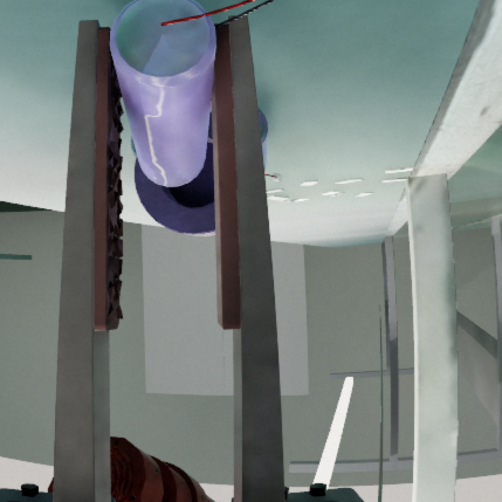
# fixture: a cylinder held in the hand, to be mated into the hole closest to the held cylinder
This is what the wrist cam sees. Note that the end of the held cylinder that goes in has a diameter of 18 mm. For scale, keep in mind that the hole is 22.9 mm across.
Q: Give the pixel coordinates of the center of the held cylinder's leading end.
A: (171, 155)
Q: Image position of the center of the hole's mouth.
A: (194, 171)
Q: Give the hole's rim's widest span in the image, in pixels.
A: 74 px
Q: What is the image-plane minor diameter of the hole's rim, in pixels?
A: 70 px
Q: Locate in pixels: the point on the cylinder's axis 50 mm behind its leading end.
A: (166, 76)
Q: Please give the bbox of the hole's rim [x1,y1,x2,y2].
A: [158, 135, 230, 207]
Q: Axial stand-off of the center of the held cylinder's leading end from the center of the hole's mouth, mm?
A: Hard to tell when looking along the axis: about 16 to 36 mm. A look from the side would settle it.
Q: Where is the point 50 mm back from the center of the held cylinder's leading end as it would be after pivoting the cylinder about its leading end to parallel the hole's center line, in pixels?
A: (108, 112)
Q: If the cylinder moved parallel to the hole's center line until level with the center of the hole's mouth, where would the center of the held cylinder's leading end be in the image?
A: (193, 169)
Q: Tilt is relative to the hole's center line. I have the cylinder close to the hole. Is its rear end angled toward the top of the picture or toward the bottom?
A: Top
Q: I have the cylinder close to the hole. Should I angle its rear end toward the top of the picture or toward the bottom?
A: Bottom
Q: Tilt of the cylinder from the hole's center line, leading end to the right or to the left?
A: Left
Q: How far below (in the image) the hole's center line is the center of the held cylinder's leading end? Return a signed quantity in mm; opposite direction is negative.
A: 0
